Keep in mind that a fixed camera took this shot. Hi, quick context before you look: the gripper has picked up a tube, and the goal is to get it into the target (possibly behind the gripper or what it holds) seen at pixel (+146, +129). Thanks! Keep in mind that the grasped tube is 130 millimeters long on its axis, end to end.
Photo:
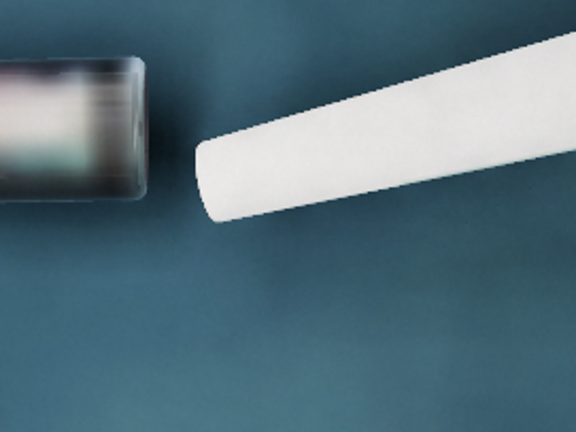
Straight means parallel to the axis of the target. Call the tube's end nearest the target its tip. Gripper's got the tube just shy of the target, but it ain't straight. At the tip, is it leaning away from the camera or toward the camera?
Away
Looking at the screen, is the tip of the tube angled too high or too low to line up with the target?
Too low
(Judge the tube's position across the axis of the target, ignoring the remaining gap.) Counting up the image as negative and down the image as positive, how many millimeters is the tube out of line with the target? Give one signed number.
+4.1 mm
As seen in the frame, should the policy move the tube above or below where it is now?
Above
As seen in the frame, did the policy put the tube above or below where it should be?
Below
